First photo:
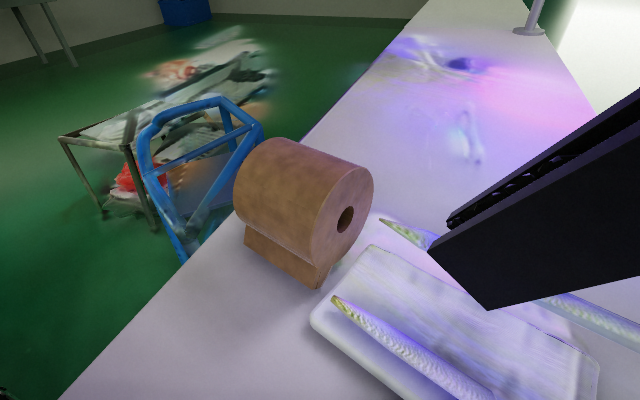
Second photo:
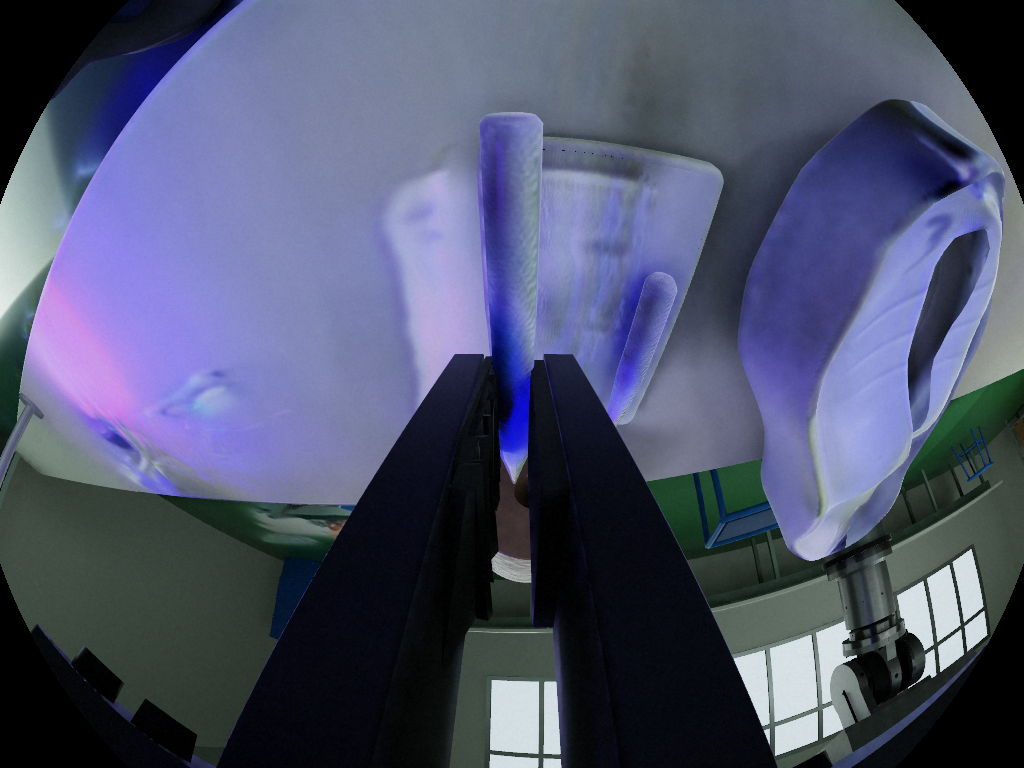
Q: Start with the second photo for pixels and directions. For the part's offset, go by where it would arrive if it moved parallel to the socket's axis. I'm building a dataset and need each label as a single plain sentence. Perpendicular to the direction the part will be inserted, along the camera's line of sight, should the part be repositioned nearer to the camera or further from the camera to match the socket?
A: It should be repositioned further from the camera.

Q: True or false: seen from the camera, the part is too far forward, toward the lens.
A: True

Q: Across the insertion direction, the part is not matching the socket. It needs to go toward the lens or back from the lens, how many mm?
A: Back from the lens, 3.2 mm.

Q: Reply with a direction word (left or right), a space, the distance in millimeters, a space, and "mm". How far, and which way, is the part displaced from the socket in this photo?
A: left 6.4 mm

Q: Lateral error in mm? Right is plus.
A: -6.4 mm
